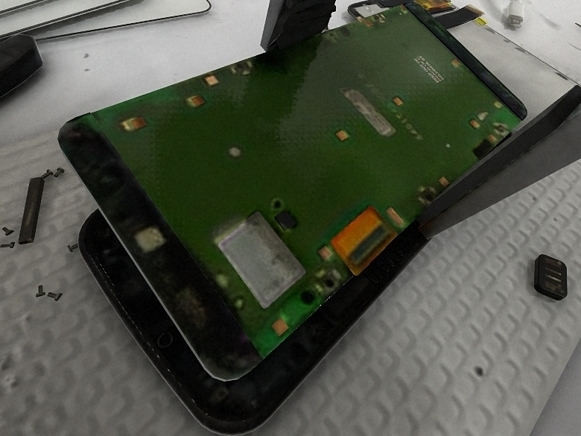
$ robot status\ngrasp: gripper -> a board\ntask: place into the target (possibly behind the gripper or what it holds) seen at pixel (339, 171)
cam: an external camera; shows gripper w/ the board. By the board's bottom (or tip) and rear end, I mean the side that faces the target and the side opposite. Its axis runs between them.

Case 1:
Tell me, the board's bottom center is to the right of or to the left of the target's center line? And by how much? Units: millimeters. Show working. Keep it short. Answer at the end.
Bottom at [353, 124], target at [339, 171]
Gap along the axis ≈ 18.7 mm
Pushed straight in, it lands at [344, 166]
Its miss has a component of 4.3 px to the right
Scale that way ≈ 3.05 px/mm
Offset = 4.3 / 3.05 = 1.4 mm
=> 1.4 mm right
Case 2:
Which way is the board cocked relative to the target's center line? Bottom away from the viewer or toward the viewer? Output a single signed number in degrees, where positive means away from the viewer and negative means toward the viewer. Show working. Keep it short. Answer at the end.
Bottom at [353, 124]
10 mm back along its center line: [367, 103]
If it were straight, that would be at [359, 98]
The difference has a component of 2.8 px toward the viewer
At about 2.22 px/mm, that's 2.8 / 2.22 = 1.3 mm
Its rear end leans asin(1.3 / 10) = 7° that way, so its bottom points away from the viewer
=> +7
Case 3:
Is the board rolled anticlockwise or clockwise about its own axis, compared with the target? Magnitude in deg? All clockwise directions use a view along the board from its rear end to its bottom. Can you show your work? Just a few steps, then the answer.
Across its bottom, its midline runs from [287, 51] to [427, 207]
Matched to the target, that would run from [285, 52] to [429, 205]
So it's rolled about 2° clockwise
=> 2° clockwise
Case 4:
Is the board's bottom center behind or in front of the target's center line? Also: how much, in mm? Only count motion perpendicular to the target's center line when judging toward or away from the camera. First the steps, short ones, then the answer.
Bottom at [353, 124], target at [339, 171]
Gap along the axis ≈ 18.7 mm
Pushed straight in, it lands at [344, 166]
Its miss has a component of 5.6 px away from the viewer
Scale that way ≈ 2.27 px/mm
Offset = 5.6 / 2.27 = 2.5 mm
=> 2.5 mm behind
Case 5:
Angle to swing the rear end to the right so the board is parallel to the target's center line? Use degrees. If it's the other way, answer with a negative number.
-14
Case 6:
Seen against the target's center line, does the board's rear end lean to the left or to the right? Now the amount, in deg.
14° right
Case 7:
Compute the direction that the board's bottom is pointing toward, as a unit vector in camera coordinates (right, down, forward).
[-0.34, 0.53, 0.78]
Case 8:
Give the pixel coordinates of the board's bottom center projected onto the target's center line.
[347, 129]
